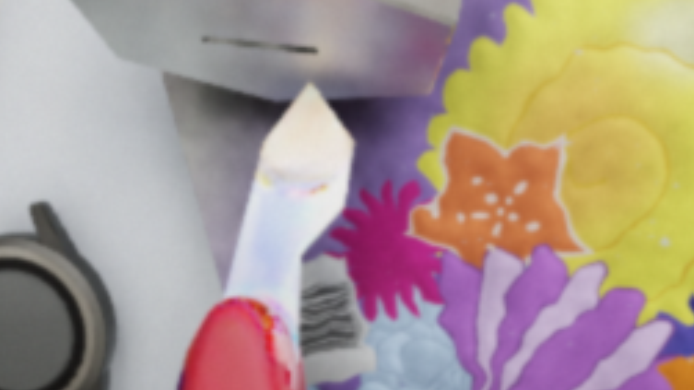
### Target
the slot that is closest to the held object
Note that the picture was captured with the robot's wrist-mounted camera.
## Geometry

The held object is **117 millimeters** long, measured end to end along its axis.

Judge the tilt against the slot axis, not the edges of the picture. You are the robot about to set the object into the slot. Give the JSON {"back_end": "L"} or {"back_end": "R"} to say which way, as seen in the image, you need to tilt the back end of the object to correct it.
{"back_end": "L"}
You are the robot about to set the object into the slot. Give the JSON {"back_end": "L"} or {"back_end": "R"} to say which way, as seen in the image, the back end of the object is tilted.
{"back_end": "R"}
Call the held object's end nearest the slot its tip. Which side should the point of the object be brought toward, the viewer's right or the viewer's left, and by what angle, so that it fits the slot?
The viewer's right, 4°
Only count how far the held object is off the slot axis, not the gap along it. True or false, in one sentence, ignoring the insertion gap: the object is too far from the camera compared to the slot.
True, it is too far from the camera.
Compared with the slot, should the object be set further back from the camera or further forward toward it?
Further forward
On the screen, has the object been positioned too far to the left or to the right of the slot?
It has been positioned too far to the right.
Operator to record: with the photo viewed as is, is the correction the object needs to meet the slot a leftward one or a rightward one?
Leftward
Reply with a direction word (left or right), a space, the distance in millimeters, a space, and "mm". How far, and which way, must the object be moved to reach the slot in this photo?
left 8 mm
